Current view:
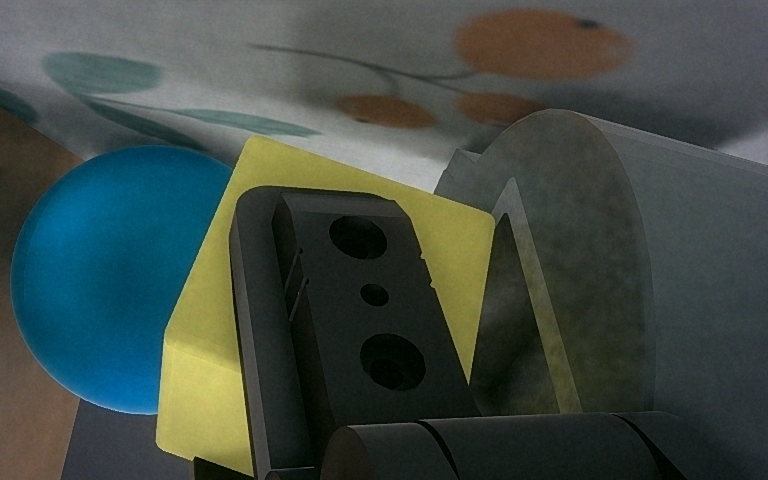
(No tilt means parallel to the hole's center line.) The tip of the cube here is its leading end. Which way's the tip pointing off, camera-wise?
Toward the camera.
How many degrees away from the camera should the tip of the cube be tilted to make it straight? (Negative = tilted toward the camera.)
7°
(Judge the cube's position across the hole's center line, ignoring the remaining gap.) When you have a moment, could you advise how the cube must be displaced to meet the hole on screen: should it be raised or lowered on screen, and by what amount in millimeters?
Lowered, 2 mm
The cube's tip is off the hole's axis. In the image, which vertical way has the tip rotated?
Down
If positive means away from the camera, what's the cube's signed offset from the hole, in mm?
+4 mm
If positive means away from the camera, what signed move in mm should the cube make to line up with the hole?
-4 mm
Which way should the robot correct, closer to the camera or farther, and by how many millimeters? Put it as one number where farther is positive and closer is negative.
-4 mm
